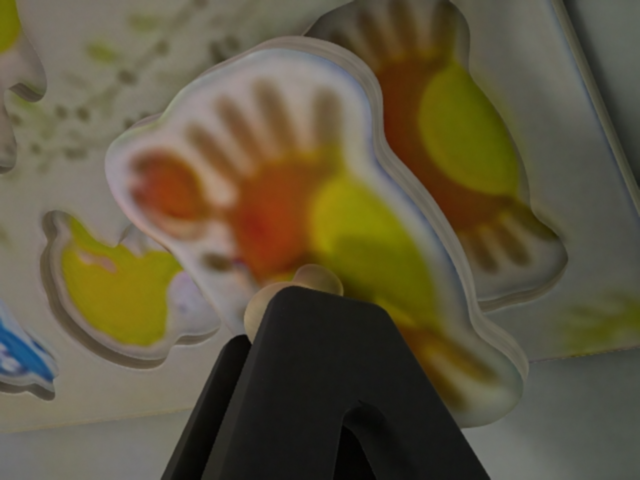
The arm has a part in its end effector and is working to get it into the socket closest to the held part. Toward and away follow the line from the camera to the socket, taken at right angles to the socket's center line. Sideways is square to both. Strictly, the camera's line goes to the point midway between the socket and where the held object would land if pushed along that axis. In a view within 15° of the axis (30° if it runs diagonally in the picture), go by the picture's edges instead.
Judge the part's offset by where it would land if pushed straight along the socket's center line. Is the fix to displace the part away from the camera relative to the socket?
Yes
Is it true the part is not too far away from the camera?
Yes
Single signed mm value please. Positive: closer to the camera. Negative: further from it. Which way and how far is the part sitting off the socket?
3.8
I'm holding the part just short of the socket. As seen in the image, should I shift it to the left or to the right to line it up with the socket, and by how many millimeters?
To the right, 2.5 mm
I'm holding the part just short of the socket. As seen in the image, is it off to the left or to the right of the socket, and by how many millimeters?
To the left, 2.5 mm
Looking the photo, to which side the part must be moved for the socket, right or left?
Right
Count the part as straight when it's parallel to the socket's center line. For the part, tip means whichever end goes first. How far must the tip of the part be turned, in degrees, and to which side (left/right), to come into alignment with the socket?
2 degrees, right
